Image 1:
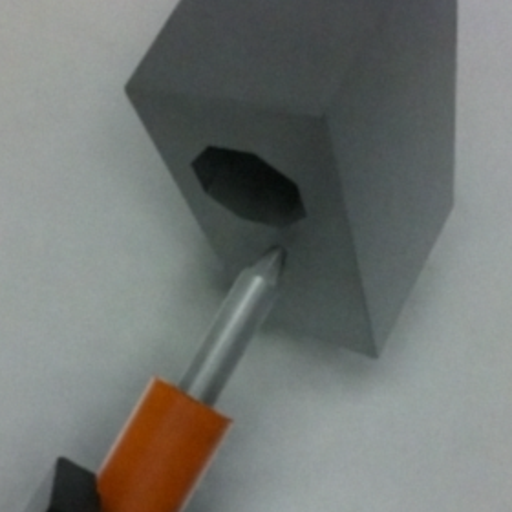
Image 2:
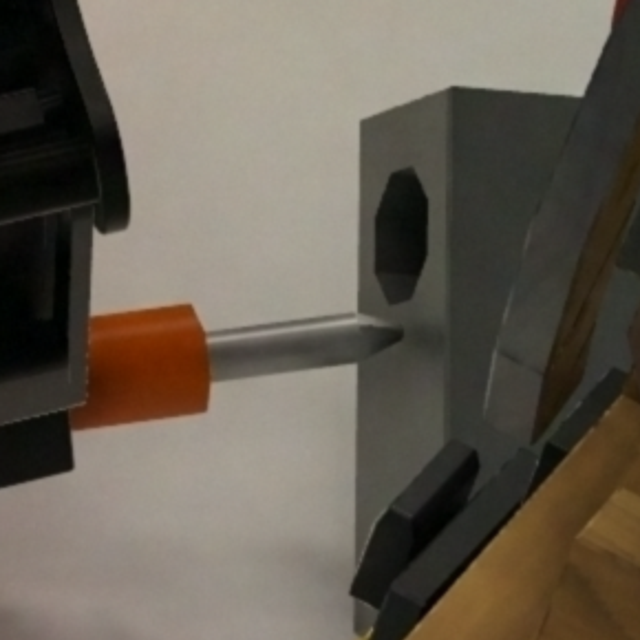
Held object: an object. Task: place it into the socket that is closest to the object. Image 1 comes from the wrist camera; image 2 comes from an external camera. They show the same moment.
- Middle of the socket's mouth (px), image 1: [247, 189]
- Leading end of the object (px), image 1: [280, 247]
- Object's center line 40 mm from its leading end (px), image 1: [147, 477]
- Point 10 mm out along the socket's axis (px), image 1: [213, 249]
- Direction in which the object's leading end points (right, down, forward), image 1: [0.50, -0.87, -0.03]
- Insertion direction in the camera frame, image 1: [0.49, -0.85, 0.18]
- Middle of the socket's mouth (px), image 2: [400, 236]
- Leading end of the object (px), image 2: [401, 331]
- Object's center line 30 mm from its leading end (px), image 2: [162, 363]
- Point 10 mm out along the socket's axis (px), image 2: [324, 230]
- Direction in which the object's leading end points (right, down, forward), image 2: [0.93, -0.13, 0.34]
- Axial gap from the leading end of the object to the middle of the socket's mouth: 1 mm
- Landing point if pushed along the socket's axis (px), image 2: [408, 331]
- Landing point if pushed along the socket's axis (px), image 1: [283, 242]

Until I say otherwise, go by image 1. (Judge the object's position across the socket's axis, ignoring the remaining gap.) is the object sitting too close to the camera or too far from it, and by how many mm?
too far from the camera, 9 mm

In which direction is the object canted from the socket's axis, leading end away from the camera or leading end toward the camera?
Toward

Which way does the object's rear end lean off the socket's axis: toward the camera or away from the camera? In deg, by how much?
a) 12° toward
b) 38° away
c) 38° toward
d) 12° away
d

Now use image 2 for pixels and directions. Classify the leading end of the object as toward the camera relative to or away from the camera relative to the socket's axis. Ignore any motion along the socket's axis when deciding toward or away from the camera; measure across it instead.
Toward
